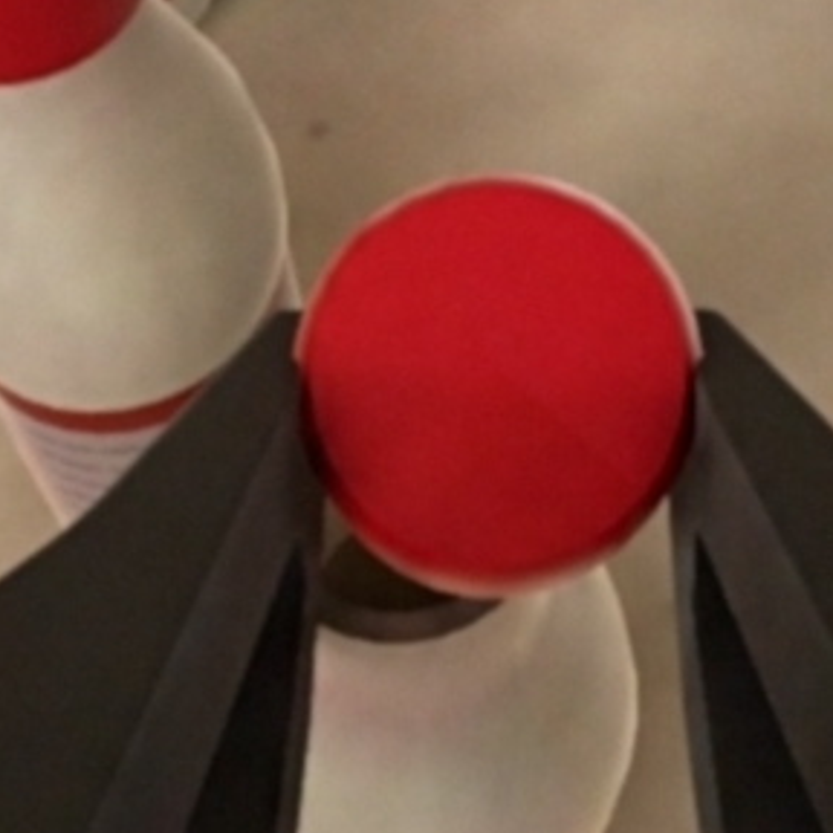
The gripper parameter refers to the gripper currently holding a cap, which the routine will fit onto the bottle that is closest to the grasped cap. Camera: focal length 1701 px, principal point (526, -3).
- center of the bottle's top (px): (400, 483)
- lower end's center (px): (496, 399)
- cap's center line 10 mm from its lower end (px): (497, 377)
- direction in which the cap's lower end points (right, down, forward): [-0.02, 0.35, 0.94]
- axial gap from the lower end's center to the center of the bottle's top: 5.2 mm
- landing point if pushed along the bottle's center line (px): (496, 428)
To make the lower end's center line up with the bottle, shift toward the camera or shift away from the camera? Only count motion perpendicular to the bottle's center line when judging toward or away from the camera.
toward
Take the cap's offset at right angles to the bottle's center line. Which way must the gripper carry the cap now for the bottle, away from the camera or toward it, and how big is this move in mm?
Toward the camera, 3.6 mm.
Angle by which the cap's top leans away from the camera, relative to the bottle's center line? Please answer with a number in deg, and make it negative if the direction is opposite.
-15
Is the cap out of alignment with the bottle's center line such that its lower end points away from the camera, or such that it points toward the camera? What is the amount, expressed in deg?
15 degrees away
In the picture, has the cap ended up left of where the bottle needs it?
No
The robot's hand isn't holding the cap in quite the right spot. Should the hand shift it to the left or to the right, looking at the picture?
It should shift it to the left.
